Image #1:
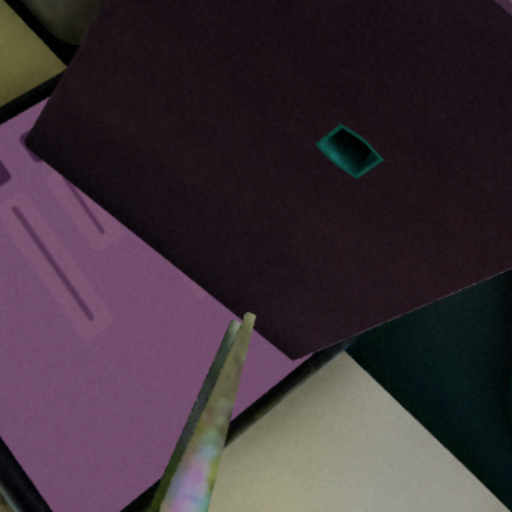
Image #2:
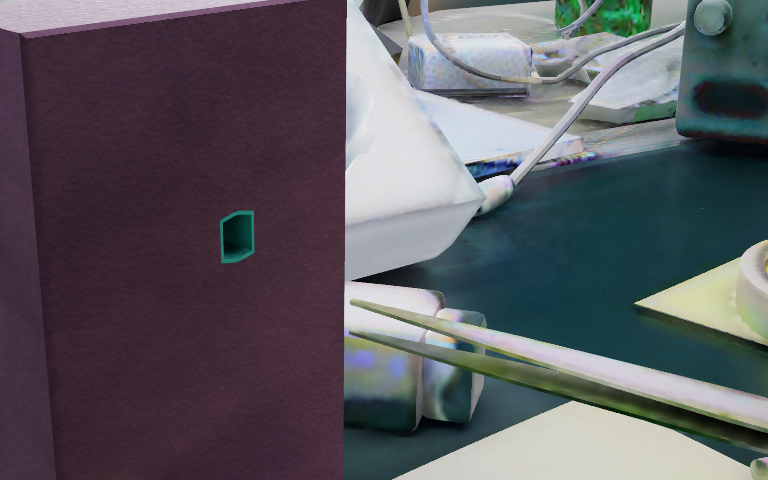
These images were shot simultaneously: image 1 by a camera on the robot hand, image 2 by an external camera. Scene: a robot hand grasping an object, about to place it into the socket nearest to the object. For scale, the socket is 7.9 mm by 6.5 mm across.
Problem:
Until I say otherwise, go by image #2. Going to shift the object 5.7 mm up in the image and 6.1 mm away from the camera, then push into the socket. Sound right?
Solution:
Not yet. That move goes the wrong way. Tilt the object's back end 6° down in the image and 14° towards the camera, pivoting on its leading end. Move the object 5.7 mm up in the image and 6.1 mm towards the camera. Then guide it straight in.
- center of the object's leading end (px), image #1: (243, 317)
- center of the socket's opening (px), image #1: (349, 151)
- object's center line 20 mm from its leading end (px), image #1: (194, 459)
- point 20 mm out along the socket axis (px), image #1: (274, 260)
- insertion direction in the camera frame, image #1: [0.53, -0.73, 0.43]
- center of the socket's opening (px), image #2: (237, 236)
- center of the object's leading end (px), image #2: (350, 316)
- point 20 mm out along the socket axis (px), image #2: (317, 266)
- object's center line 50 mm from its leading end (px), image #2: (645, 393)
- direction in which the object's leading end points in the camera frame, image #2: [-0.89, -0.20, 0.42]
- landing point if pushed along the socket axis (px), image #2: (248, 275)
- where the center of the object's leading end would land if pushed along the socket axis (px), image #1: (336, 181)
